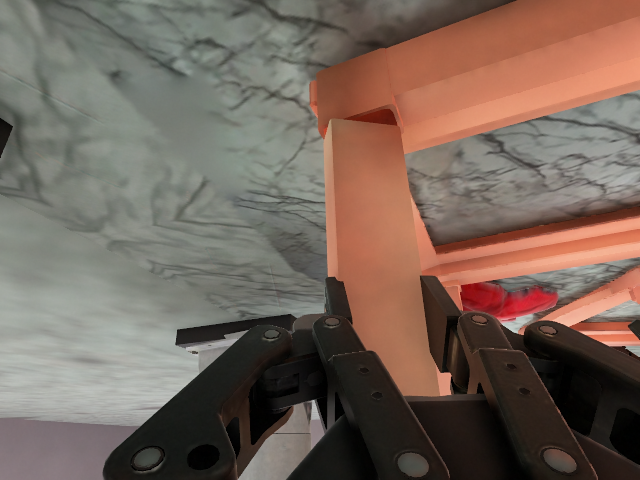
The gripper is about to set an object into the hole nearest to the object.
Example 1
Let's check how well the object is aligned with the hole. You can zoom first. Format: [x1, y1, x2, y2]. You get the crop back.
[170, 80, 490, 400]
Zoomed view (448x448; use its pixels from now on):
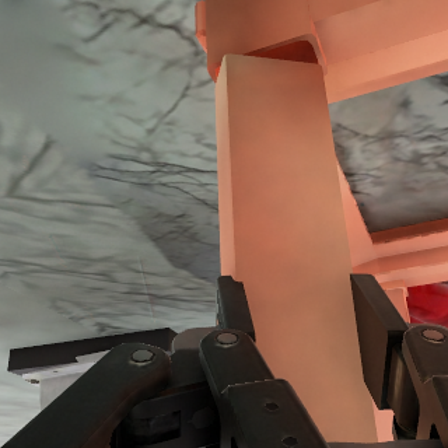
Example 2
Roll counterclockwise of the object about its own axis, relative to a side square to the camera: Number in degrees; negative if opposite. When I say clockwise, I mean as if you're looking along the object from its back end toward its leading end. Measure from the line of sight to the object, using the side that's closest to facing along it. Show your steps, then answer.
Across its leading end, its midline runs from (218, 73) to (314, 83)
Square to the camera, that would run from (218, 84) to (317, 72)
So it's rolled about 19° clockwise
Answer: -19
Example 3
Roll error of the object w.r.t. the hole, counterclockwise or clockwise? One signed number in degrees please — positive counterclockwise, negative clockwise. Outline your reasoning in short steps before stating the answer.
Across its leading end, its midline runs from (218, 73) to (314, 83)
Matched to the hole, that would run from (221, 92) to (315, 63)
So it's rolled about 33° clockwise
Answer: -33
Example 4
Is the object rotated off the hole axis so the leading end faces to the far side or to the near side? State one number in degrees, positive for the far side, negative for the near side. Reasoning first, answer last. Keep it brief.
If it were straight, the object would be seen about 49° from end-on
It's seen about 48° from end-on
Its back end leans 49 - 48 = 1° to the near side, so its leading end points to the far side
Answer: 1
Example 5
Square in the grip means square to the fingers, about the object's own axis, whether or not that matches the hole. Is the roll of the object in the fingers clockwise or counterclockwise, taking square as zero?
Clockwise
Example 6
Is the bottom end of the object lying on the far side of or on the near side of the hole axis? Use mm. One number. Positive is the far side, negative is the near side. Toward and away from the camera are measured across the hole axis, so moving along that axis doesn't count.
-0.6
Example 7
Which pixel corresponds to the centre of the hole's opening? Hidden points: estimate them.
(267, 70)
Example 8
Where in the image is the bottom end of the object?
(267, 78)
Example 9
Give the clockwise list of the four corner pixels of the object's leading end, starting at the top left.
(224, 53), (323, 64), (305, 101), (213, 91)
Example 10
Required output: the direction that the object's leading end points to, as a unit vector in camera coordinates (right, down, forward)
[-0.02, -0.88, 0.47]
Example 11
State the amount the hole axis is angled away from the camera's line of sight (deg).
48
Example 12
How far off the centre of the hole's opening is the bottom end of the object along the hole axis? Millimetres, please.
4.0 mm
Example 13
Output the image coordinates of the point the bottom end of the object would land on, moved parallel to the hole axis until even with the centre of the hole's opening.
(266, 69)
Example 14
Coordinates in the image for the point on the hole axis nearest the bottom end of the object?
(268, 79)
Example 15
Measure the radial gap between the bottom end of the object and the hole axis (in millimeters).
0.7
